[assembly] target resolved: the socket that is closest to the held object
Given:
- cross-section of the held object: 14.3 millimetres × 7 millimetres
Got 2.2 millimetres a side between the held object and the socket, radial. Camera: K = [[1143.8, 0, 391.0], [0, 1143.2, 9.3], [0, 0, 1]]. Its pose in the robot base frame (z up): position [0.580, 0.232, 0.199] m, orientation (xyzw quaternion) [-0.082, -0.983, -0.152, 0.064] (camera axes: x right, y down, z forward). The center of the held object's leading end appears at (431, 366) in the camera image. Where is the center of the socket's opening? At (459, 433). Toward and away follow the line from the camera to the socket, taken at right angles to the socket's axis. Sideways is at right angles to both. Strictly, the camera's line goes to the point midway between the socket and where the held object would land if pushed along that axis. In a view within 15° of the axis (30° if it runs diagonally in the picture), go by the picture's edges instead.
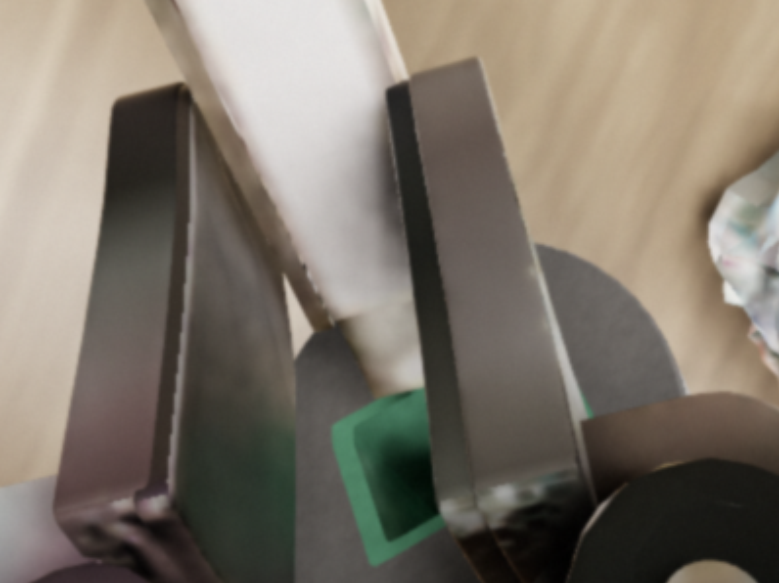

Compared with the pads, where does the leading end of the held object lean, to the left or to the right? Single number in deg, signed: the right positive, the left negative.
0

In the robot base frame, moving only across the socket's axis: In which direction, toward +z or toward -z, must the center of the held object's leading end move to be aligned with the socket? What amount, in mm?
+z, 6 mm

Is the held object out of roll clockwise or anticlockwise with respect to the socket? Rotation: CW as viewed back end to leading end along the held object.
clockwise

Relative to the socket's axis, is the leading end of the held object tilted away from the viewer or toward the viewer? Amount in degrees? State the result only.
toward, 5°

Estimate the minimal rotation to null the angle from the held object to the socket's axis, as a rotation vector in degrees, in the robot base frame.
[-7, 1, 7]

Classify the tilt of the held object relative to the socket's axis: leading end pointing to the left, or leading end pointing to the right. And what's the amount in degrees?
left, 9°

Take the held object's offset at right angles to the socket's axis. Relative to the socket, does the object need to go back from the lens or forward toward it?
Forward toward the lens, 6 mm.

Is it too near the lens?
No

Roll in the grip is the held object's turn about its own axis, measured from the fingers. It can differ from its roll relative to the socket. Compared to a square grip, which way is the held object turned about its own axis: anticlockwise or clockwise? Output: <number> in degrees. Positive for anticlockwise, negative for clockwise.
0

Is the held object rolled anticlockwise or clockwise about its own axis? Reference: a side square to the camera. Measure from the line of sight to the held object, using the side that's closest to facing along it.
clockwise

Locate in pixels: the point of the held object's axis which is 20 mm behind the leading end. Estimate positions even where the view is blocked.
(369, 221)

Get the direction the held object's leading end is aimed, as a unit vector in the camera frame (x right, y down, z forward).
[0.28, 0.78, 0.57]

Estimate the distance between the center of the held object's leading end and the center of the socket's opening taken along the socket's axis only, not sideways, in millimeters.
1 mm

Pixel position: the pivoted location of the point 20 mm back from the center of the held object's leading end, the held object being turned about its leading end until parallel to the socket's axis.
(347, 256)

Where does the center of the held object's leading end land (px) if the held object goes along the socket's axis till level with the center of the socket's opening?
(436, 372)
